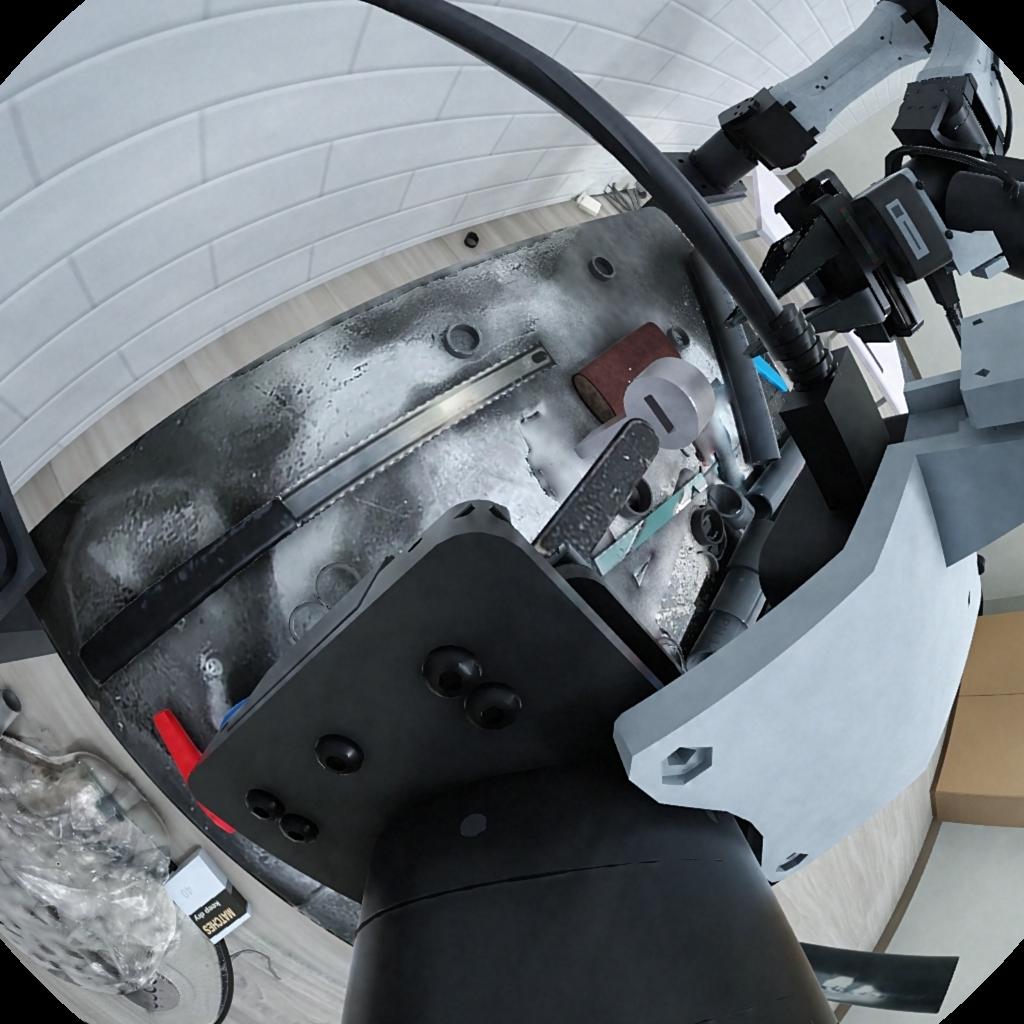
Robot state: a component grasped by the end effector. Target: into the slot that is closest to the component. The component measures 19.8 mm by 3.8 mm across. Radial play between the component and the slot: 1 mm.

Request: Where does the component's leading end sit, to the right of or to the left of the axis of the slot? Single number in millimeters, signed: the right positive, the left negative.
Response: 0.2
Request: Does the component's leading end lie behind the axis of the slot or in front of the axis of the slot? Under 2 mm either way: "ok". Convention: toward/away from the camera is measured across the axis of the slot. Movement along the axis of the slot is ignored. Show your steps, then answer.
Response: Leading end at (649, 426), slot at (660, 414)
Gap along the axis ≈ 16.0 mm
Pushed straight in, it lands at (664, 409)
Its miss has a component of 6.3 px toward the viewer
Scale that way ≈ 1.53 px/mm
Offset = 6.3 / 1.53 = 4.1 mm
Answer: in front
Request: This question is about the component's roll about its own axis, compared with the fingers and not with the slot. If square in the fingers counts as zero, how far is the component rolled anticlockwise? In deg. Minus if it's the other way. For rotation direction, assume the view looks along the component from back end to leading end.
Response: 7
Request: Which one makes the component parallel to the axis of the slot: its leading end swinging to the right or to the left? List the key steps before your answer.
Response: Leading end at (649, 426)
50 mm back along its center line: (597, 499)
If it were straight, that would be at (588, 492)
The difference has a component of 11.1 px to the right
At about 2.56 px/mm, that's 11.1 / 2.56 = 4.3 mm
Its back end leans asin(4.3 / 50) = 5° that way, so its leading end points to the left
Answer: right
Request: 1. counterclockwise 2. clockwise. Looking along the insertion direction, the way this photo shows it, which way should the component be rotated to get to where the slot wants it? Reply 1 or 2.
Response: 2
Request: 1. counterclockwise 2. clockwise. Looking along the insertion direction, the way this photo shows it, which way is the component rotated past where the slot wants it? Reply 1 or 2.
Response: 1
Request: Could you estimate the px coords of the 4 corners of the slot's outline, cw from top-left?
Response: (643, 398), (651, 393), (676, 430), (668, 434)
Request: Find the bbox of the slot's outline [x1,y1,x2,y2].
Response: [643, 393, 676, 434]
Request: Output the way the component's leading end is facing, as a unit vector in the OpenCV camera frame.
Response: [0.58, -0.68, 0.46]
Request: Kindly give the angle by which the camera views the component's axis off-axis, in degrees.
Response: 44°
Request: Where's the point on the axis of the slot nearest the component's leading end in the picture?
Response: (644, 431)
